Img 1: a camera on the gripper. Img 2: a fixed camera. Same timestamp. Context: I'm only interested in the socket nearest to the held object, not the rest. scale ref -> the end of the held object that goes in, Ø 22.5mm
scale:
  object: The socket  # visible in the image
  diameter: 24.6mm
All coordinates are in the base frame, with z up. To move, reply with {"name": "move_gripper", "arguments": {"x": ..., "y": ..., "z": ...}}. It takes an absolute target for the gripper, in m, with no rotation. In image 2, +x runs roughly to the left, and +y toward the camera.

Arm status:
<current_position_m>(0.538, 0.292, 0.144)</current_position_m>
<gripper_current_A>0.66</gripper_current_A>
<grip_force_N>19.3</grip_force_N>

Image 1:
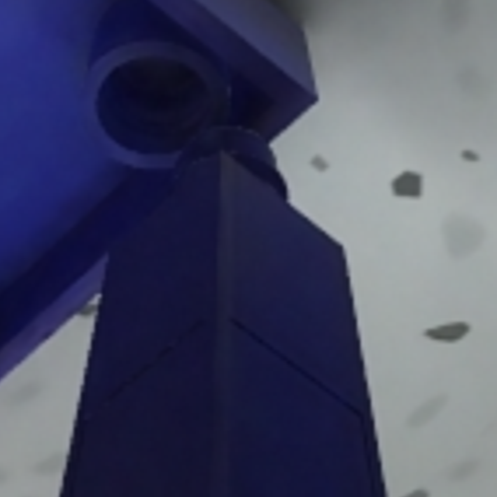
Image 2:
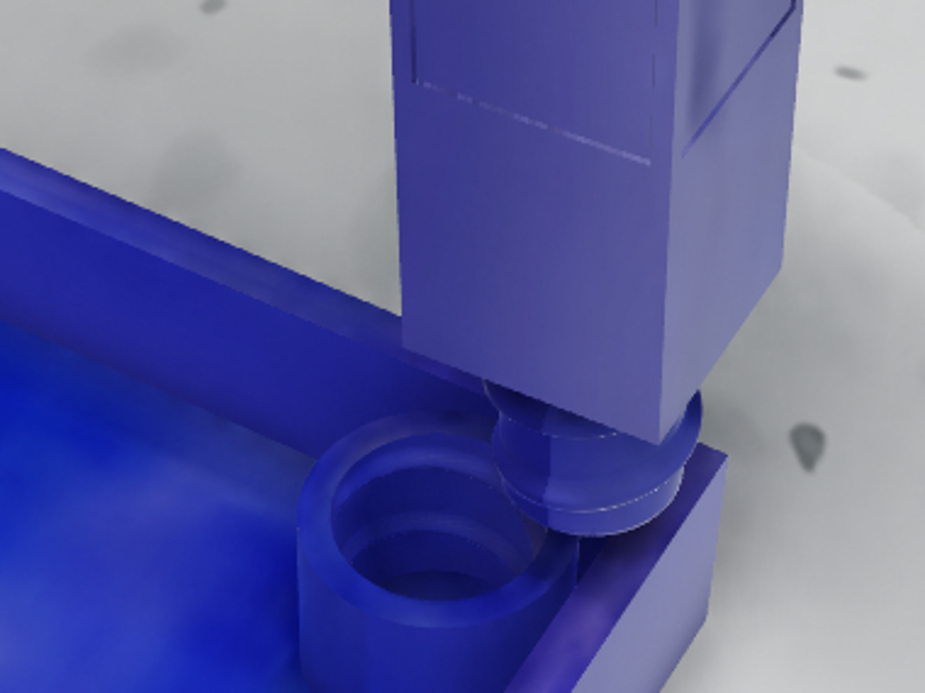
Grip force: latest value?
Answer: 19.3 N
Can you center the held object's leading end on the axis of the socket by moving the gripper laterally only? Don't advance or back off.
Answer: {"name": "move_gripper", "arguments": {"x": 0.555, "y": 0.292, "z": 0.144}}
